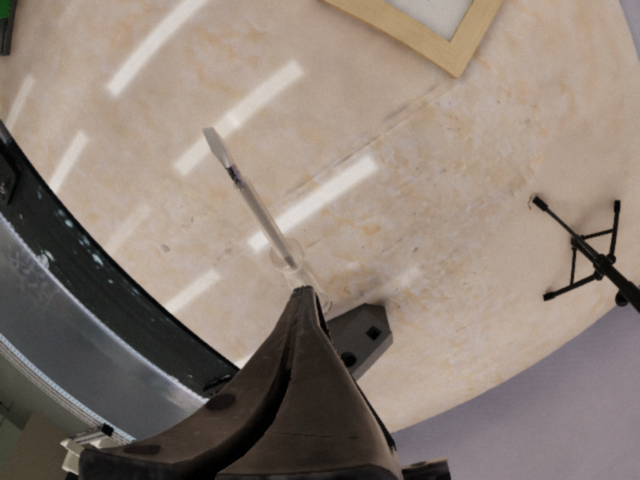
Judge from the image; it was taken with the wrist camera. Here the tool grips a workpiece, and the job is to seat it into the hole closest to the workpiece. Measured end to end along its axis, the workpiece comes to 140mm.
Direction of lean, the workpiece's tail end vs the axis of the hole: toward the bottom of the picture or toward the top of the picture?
Down
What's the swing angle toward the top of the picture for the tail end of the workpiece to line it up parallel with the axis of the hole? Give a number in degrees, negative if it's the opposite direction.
+5
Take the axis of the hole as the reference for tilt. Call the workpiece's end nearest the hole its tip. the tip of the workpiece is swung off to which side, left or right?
left
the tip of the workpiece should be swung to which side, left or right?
right
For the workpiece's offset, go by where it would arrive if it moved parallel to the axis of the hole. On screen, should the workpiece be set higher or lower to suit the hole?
lower
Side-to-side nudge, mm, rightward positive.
-3.0 mm
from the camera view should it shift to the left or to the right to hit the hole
to the left
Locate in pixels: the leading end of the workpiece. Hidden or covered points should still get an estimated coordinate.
(320,306)
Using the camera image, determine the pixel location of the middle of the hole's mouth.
(348,359)
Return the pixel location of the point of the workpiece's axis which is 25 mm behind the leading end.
(311,293)
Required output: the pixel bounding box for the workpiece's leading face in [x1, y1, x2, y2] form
[310, 296, 331, 316]
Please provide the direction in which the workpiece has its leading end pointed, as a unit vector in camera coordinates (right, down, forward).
[0.19, 0.47, 0.86]
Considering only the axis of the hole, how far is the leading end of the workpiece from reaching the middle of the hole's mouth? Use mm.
Hard to tell at this size: about 105 to 137 mm. A closer look would settle it.
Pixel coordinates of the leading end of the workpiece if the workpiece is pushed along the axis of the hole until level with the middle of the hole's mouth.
(350,352)
